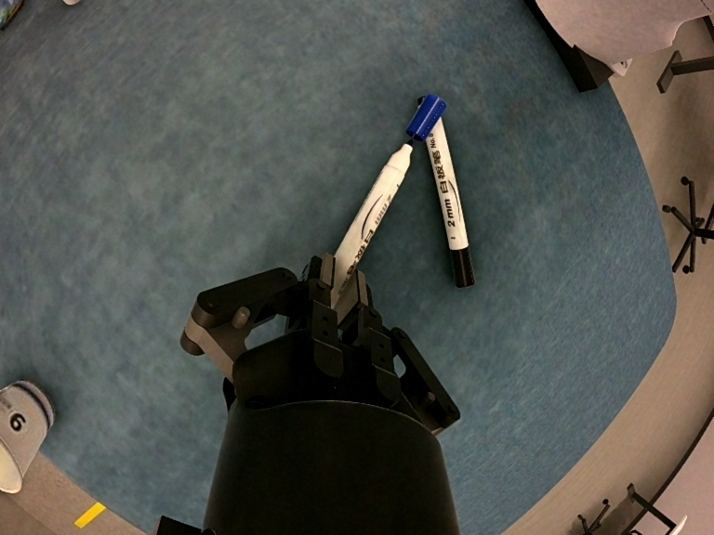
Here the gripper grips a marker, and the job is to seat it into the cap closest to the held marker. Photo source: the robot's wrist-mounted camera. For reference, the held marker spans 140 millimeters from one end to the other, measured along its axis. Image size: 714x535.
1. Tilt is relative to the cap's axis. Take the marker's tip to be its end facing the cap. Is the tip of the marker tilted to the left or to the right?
The tip is tilted to the left.

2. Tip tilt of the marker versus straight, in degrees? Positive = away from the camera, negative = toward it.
+12°

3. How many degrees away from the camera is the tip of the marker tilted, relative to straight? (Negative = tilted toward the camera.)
12°

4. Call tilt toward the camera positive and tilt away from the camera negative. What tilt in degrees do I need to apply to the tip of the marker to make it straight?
+12°
